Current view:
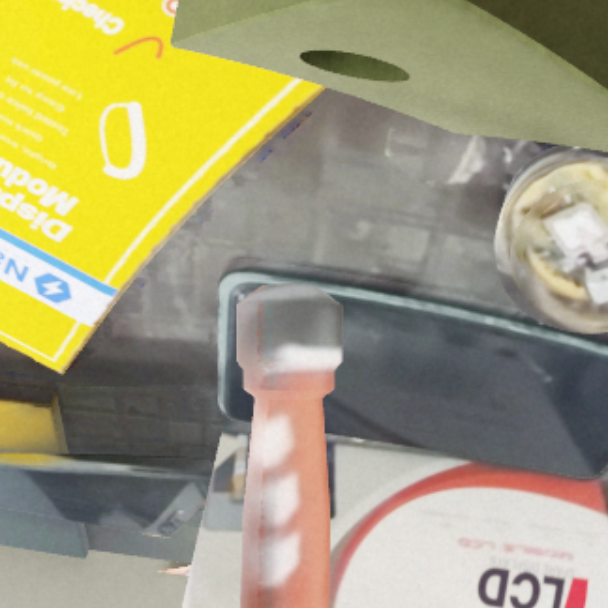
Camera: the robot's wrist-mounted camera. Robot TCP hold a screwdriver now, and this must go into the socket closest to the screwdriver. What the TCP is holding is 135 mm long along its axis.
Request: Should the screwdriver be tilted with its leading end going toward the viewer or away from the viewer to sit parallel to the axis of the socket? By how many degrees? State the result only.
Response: 10.9° toward
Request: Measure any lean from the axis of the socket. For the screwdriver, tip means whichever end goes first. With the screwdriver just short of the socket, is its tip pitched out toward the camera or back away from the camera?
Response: Back away from the camera
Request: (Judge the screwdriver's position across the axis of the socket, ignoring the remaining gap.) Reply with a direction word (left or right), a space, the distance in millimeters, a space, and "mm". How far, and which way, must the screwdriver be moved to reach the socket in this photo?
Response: right 3.2 mm
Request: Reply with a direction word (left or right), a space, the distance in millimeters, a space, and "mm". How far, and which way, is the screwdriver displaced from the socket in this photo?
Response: left 3.2 mm
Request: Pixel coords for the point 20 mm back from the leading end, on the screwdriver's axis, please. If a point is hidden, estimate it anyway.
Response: (288, 423)
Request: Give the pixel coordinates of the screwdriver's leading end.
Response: (290, 286)
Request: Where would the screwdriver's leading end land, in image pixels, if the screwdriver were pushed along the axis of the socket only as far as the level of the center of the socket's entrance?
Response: (333, 56)
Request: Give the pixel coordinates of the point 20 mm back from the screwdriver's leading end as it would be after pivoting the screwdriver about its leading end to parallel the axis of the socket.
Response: (266, 416)
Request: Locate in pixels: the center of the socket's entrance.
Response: (354, 66)
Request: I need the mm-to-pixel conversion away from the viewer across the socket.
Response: 1.5
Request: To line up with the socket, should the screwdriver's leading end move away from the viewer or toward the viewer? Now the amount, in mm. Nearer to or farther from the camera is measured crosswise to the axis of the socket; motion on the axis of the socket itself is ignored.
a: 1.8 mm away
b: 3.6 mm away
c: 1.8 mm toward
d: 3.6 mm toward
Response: b
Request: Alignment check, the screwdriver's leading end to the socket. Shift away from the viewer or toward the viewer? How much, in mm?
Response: 3.6 mm away
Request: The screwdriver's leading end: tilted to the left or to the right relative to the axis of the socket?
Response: Left
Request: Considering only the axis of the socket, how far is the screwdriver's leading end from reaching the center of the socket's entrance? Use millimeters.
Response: 34.7 mm
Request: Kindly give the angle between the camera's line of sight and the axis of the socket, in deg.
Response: 76.5
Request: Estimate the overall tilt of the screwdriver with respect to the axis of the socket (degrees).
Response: 14.5
